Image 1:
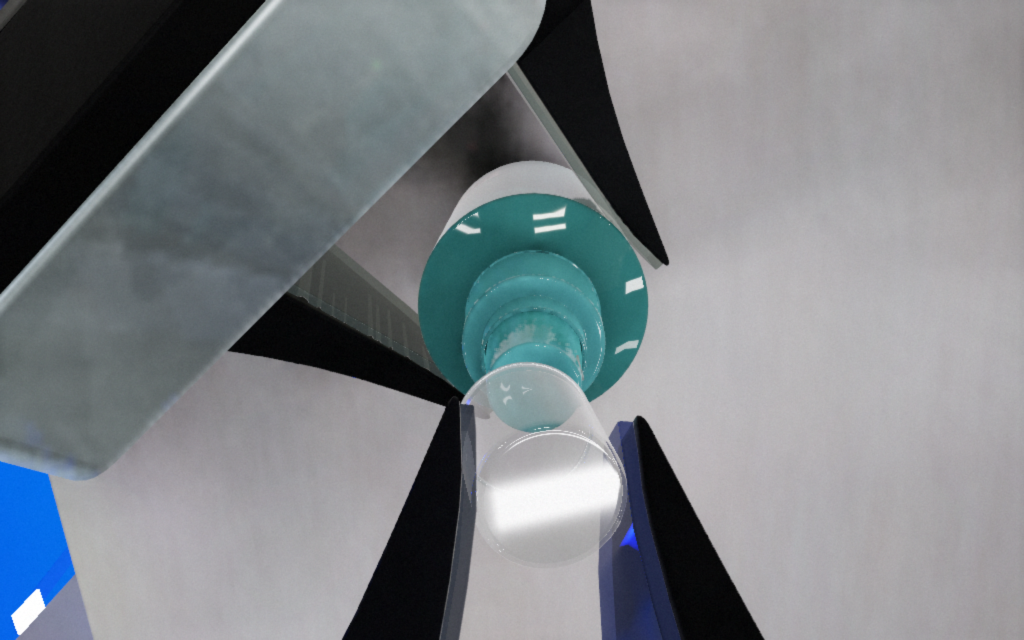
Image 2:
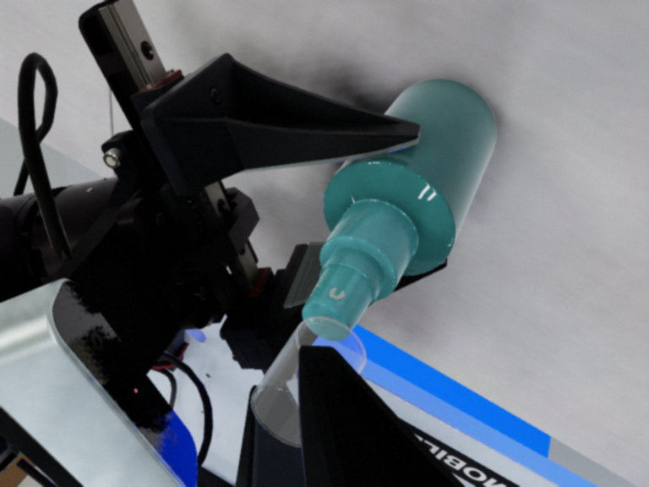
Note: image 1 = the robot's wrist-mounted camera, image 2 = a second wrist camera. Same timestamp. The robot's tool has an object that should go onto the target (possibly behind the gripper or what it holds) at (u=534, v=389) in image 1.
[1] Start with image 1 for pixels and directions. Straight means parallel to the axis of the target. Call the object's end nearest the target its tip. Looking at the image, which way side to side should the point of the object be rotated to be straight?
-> Right
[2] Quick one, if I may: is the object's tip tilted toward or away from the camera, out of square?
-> Away
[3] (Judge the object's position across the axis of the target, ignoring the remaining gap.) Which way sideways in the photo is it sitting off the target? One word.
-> left
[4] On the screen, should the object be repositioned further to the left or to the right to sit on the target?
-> It should be repositioned further to the right.
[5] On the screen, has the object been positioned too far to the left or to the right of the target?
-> It has been positioned too far to the left.
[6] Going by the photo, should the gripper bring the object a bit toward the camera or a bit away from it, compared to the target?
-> A bit toward the camera, 5 mm.
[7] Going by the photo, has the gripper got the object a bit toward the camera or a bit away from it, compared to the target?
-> A bit away from the camera, 5 mm.
